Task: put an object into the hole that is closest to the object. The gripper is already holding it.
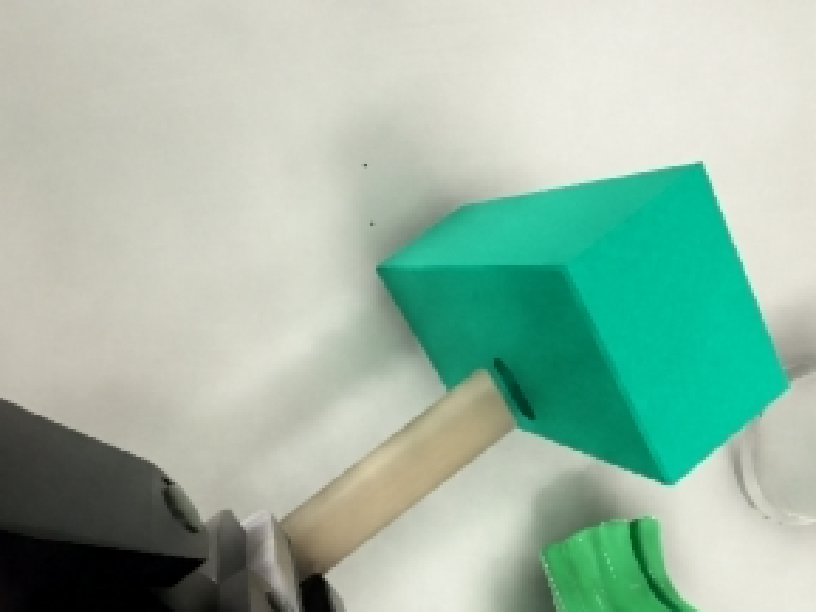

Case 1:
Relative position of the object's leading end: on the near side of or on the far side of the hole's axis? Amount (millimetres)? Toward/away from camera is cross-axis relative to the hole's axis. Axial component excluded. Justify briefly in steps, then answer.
Leading end at (500, 396), hole at (514, 390)
Gap along the axis ≈ 2.7 mm
Pushed straight in, it lands at (511, 387)
Its miss has a component of 0.7 px to the far side
Scale that way ≈ 1.88 px/mm
Offset = 0.7 / 1.88 = 0.4 mm
Final answer: 0.4 mm to the far side
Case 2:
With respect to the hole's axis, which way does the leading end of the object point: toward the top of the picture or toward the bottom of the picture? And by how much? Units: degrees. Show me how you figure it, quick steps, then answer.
Leading end at (500, 396)
30 mm back along its center line: (376, 492)
If it were straight, that would be at (376, 493)
The difference has a component of 0.1 px toward the top of the picture
At about 5.52 px/mm, that's 0.1 / 5.52 = 0.0 mm
Its tail end leans asin(0.0 / 30) = 0° that way
Final answer: 0 degrees
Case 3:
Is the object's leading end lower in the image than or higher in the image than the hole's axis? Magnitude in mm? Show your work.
Leading end at (500, 396), hole at (514, 390)
Gap along the axis ≈ 2.7 mm
Pushed straight in, it lands at (511, 387)
Its miss has a component of 3.4 px toward the top of the picture
Scale that way ≈ 5.33 px/mm
Offset = 3.4 / 5.33 = 0.6 mm
Final answer: 0.6 mm higher
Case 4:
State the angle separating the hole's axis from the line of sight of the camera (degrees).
70
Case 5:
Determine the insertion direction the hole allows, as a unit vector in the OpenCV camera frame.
[0.79, -0.59, 0.14]
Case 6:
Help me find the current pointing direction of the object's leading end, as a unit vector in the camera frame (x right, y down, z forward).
[0.79, -0.59, 0.15]
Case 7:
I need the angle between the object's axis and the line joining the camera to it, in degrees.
71
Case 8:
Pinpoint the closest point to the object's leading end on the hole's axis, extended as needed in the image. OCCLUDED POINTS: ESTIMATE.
(503, 398)
